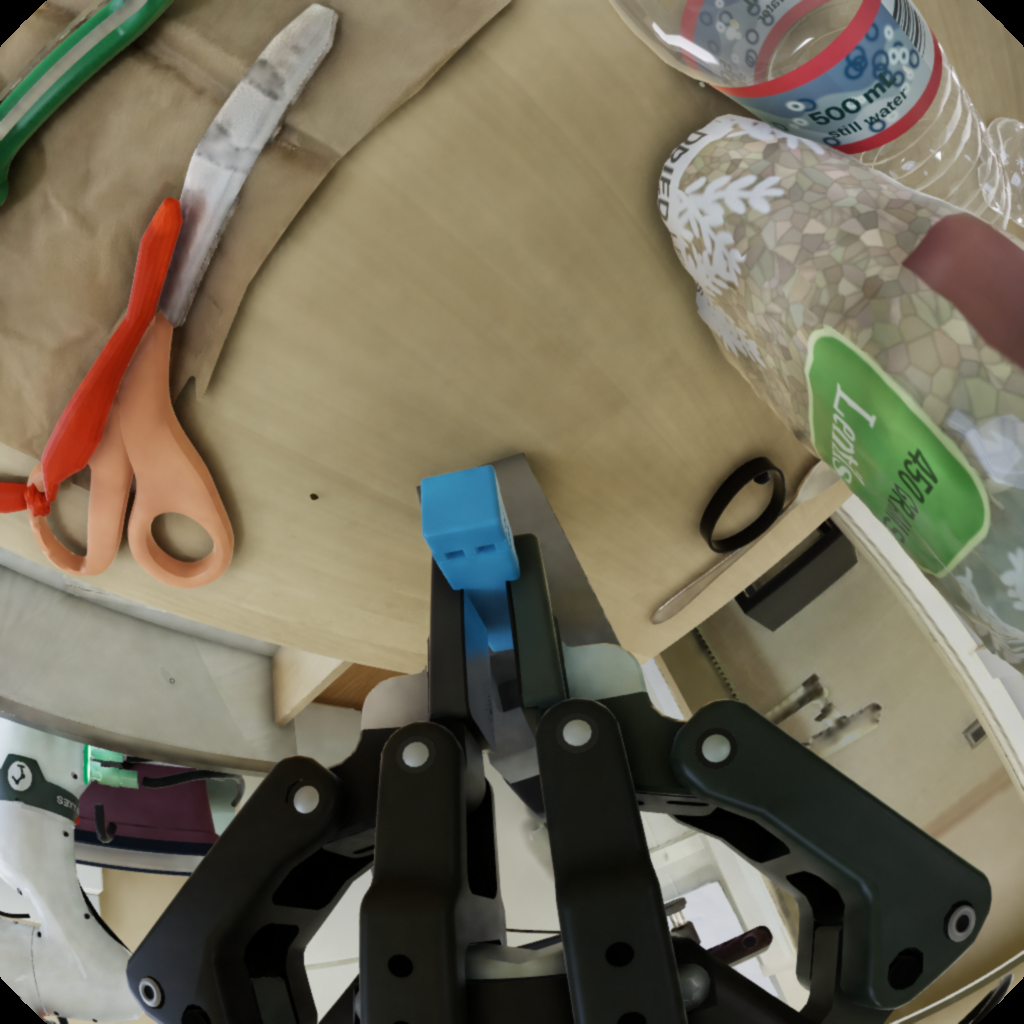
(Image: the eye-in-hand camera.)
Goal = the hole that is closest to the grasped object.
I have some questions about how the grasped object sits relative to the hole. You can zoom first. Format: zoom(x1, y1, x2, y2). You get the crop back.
zoom(370, 430, 680, 740)
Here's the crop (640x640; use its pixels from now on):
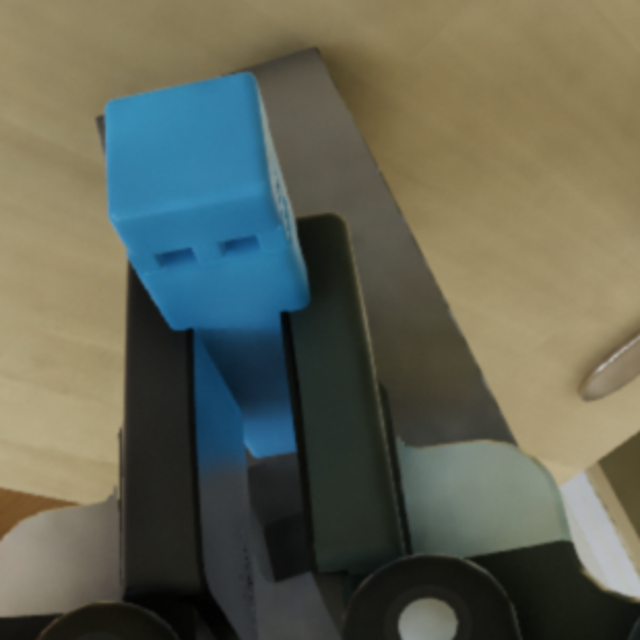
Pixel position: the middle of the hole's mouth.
(312, 506)
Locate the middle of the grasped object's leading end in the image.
(297, 411)
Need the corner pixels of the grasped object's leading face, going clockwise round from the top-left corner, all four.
(243, 378), (339, 361), (354, 444), (254, 462)
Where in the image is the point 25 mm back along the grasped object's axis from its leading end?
(264, 335)
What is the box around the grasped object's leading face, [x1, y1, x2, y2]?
[243, 361, 354, 462]
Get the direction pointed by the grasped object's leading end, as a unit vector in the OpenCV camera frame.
[0.14, 0.53, 0.84]
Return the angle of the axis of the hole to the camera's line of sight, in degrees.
23
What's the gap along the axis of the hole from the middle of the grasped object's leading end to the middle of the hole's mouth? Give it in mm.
3.3 mm
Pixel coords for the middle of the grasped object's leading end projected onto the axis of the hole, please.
(309, 496)
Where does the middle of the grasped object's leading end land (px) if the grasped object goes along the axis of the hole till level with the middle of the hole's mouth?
(301, 422)
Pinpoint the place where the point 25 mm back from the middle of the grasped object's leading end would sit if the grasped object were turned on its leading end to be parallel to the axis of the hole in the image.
(263, 302)
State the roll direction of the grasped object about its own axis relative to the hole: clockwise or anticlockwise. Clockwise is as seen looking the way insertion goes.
clockwise
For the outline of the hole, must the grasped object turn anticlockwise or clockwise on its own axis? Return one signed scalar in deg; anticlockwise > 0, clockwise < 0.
10
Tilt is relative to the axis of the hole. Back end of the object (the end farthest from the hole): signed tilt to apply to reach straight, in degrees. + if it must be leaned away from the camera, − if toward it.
9°
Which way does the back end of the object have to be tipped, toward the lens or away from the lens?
Away from the lens
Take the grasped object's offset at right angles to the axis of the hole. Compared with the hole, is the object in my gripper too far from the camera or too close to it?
It's too far from the camera.
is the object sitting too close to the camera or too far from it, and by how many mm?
too far from the camera, 11.7 mm
